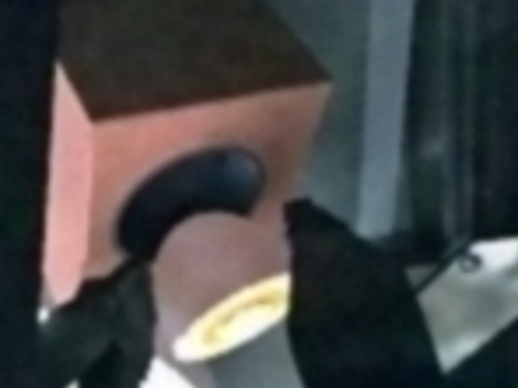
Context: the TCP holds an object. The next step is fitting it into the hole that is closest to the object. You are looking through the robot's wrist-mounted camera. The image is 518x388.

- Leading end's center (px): (188, 225)
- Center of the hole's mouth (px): (190, 209)
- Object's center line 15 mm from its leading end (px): (215, 272)
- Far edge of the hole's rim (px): (211, 245)
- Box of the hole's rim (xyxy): [117, 150, 259, 261]
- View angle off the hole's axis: 55.2°
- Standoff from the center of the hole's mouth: 0.8 mm
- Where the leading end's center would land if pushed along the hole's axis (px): (186, 222)
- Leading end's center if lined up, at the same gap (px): (192, 212)
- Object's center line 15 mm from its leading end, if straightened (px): (213, 268)
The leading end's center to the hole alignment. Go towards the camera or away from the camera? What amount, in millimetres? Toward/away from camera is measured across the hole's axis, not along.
4.1 mm towards
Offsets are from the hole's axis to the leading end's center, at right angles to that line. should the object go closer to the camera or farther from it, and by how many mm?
closer to the camera, 4.1 mm
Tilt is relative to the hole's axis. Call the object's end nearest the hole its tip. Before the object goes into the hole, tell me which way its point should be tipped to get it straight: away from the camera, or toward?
Away
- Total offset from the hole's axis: 4.8 mm
